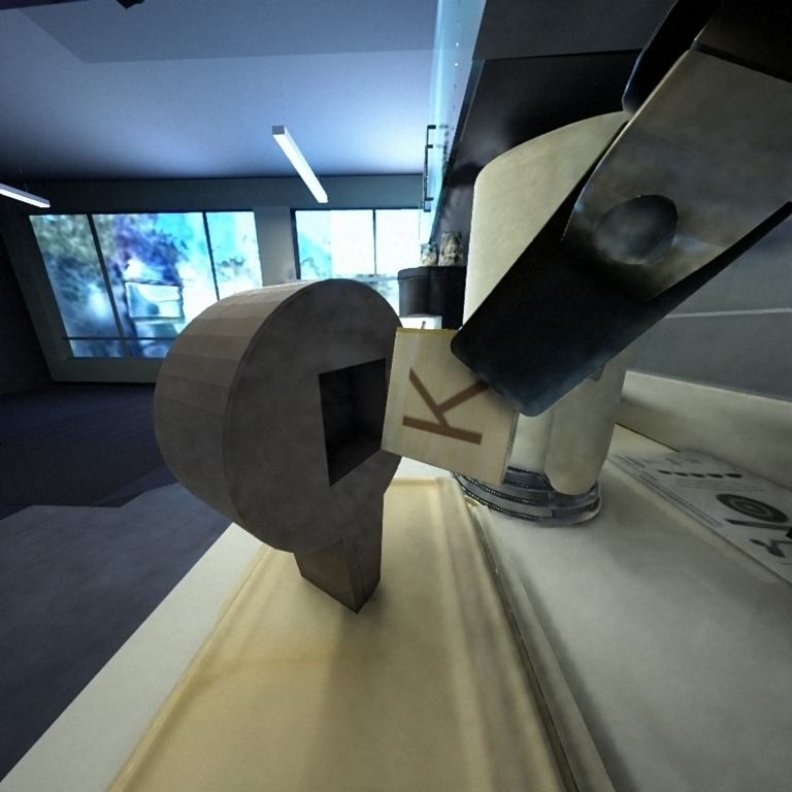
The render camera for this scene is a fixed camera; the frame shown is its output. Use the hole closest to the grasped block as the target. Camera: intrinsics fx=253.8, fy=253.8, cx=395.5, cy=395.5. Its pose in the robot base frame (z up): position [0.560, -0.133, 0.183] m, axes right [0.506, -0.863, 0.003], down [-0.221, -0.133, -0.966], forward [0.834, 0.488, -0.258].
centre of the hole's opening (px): [360, 416]
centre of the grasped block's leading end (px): [412, 389]
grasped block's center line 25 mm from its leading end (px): [501, 405]
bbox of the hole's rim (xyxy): [317, 357, 387, 487]
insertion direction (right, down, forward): [-0.86, -0.13, 0.49]
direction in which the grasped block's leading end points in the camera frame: [-0.87, -0.17, 0.47]
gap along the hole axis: 16 mm
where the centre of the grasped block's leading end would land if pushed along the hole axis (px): [368, 383]
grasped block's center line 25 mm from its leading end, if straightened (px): [501, 401]

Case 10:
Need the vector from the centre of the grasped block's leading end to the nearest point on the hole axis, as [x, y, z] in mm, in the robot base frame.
[-5.0, 0.0, -9.8]

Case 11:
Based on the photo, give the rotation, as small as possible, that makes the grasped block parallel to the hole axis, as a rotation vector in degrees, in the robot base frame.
[-2, 0, -1]

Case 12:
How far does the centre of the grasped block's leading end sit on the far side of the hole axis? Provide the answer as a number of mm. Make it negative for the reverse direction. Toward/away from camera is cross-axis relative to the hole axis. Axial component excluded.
1

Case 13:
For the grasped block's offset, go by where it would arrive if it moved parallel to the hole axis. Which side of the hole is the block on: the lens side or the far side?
the far side

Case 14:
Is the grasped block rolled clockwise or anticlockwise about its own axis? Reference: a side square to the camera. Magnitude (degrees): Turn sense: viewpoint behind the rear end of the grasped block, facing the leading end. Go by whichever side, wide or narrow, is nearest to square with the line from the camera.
anticlockwise, 5°

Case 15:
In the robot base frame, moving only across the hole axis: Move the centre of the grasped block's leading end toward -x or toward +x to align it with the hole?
-x

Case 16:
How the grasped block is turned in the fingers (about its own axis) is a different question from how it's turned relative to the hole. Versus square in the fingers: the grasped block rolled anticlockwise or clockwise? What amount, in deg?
clockwise, 10°

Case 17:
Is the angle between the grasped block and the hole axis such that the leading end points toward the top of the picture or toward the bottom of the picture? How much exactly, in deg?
up, 2°

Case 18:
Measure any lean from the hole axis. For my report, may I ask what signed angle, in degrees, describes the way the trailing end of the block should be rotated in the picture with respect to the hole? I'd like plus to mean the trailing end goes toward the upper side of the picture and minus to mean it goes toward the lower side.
+2°

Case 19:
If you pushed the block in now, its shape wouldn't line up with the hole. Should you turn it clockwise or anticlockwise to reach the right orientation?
Turn it anticlockwise.

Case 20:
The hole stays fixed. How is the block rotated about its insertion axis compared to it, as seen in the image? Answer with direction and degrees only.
clockwise 13 degrees

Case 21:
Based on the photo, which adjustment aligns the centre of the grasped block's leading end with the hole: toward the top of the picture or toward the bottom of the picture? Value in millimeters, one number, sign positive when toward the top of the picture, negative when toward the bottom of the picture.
-11

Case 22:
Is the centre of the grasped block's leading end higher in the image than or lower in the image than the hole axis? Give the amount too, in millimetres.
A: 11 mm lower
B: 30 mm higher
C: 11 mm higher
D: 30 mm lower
C

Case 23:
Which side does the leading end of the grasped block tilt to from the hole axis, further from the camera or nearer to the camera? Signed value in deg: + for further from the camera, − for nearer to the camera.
-1
